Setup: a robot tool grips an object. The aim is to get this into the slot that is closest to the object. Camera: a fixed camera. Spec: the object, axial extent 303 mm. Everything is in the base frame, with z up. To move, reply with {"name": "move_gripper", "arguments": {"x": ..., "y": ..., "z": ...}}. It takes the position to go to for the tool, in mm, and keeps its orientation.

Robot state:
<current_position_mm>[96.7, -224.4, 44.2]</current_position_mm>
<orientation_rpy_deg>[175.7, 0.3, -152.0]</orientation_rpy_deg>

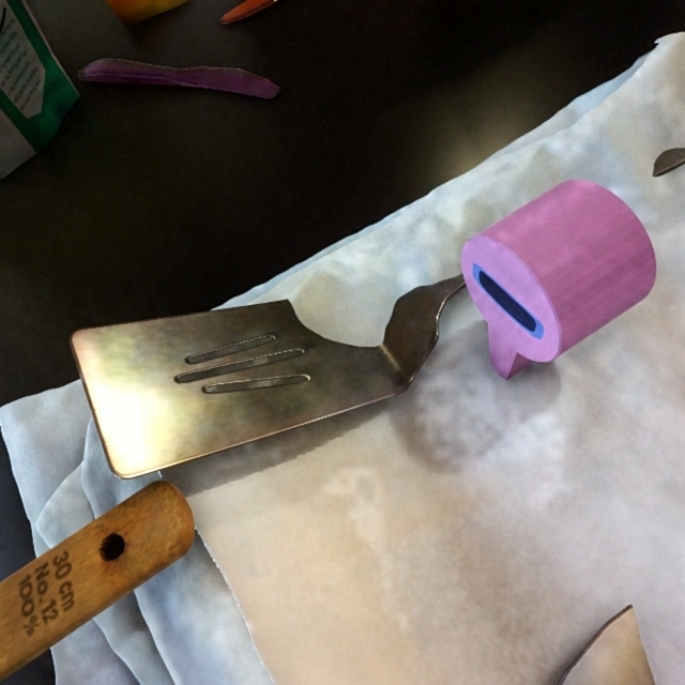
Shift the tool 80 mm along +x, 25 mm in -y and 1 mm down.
{"name": "move_gripper", "arguments": {"x": 176.7, "y": -249.4, "z": 43.2}}
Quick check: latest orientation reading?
[175.7, 0.3, -152.0]
